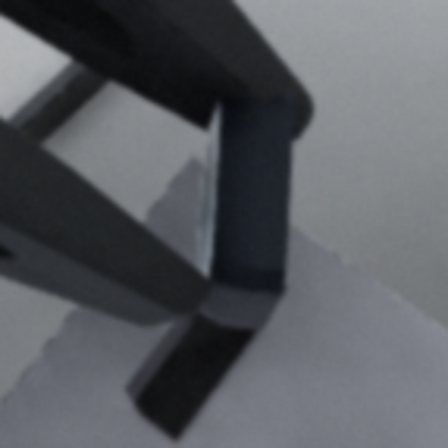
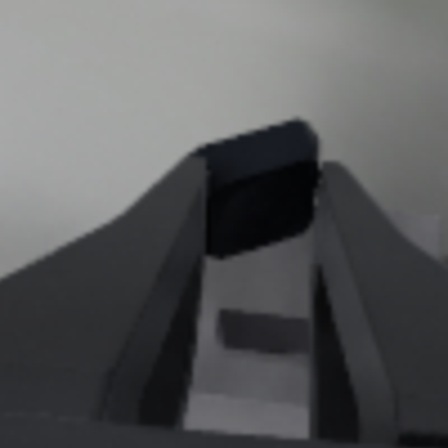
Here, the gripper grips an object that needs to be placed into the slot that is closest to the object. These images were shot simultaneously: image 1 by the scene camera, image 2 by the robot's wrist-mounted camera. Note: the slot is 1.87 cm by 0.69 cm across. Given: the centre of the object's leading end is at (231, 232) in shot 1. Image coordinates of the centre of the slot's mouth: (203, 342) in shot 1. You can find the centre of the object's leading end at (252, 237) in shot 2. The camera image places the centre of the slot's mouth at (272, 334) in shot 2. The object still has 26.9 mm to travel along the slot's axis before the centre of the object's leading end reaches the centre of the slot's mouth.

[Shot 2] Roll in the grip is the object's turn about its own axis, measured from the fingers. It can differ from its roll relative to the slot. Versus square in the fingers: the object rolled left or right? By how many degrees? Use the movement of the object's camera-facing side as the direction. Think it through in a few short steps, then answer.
Across its leading end, its midline runs from (195, 255) to (308, 220)
Square in the fingers, that would run from (191, 233) to (314, 242)
So it's rolled about 27° right
=> Right, 27 degrees

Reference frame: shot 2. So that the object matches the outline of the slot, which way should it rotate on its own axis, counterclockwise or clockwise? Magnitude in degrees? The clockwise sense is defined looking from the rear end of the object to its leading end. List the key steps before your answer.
Across its leading end, its midline runs from (195, 255) to (308, 220)
Matched to the slot, that would run from (192, 228) to (313, 247)
So it's rolled about 32° counterclockwise
=> Clockwise, 32 degrees

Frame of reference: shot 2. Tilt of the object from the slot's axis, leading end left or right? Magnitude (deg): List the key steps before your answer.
Leading end at (252, 237)
10 mm back along its center line: (255, 191)
If it were straight, that would be at (249, 195)
The difference has a component of 6.8 px right
At about 7.47 px/mm, that's 6.8 / 7.47 = 0.9 mm
Its rear end leans asin(0.9 / 10) = 5° that way, so its leading end points left
=> Left, 5 degrees

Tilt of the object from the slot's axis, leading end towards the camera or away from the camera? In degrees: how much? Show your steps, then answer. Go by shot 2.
Leading end at (252, 237)
10 mm back along its center line: (255, 191)
If it were straight, that would be at (249, 195)
The difference has a component of 4.0 px away from the camera
At about 5.99 px/mm, that's 4.0 / 5.99 = 0.7 mm
Its rear end leans asin(0.7 / 10) = 4° that way, so its leading end points towards the camera
=> Towards, 4 degrees
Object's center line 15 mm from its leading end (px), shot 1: (249, 191)
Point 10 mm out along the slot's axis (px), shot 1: (210, 310)
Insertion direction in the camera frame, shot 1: [-0.08, 0.44, 0.89]
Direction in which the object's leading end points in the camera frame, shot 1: [-0.11, 0.34, 0.93]
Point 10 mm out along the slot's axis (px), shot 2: (270, 300)
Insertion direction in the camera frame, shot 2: [0.08, 0.61, 0.79]
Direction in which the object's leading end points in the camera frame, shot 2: [-0.01, 0.66, 0.75]
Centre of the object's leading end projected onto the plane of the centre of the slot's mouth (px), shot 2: (261, 334)
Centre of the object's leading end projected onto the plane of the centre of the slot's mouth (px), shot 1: (211, 325)
